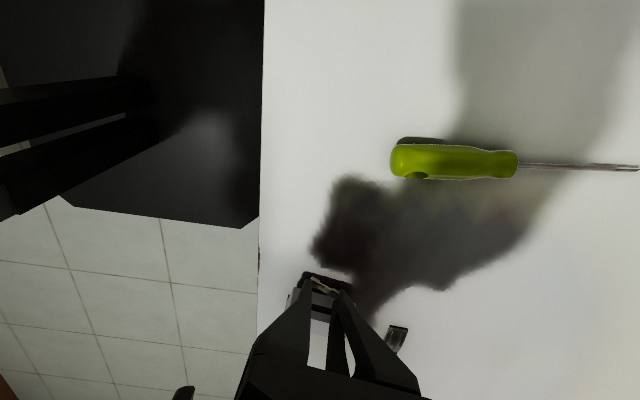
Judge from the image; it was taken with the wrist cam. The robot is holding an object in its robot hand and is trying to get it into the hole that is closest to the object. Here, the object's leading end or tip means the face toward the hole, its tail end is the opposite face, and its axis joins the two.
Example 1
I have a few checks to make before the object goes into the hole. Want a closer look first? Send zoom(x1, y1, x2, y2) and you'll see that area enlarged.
zoom(280, 240, 380, 340)
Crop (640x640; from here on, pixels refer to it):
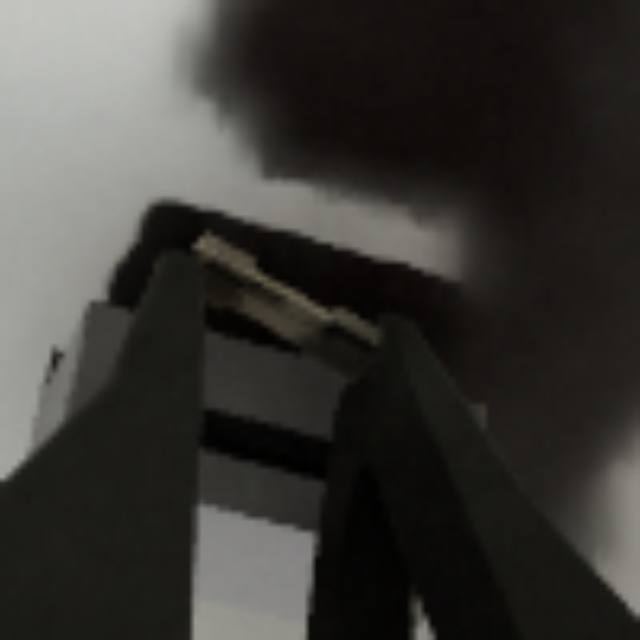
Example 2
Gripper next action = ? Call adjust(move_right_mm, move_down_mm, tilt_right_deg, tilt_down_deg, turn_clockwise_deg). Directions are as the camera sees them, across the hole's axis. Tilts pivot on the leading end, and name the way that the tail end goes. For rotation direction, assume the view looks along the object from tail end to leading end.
adjust(4.2, 3.8, 0, -6, -14)
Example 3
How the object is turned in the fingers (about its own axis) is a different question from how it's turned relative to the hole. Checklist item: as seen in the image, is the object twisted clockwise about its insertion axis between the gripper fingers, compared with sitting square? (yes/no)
Yes
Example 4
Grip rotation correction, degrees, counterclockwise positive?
+13°
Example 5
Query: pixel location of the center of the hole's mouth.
(250, 440)
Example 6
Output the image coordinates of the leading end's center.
(264, 325)
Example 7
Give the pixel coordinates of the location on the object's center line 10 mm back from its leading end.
(292, 293)
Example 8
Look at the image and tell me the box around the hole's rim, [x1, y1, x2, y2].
[152, 397, 345, 483]
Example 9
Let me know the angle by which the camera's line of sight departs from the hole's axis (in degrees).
25
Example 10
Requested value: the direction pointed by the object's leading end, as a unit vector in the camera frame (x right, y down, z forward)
[-0.27, 0.56, 0.78]
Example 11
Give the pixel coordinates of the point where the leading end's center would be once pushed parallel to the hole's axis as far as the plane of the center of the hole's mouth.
(213, 402)
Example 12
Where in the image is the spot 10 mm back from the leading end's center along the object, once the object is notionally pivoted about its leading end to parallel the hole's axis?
(292, 284)
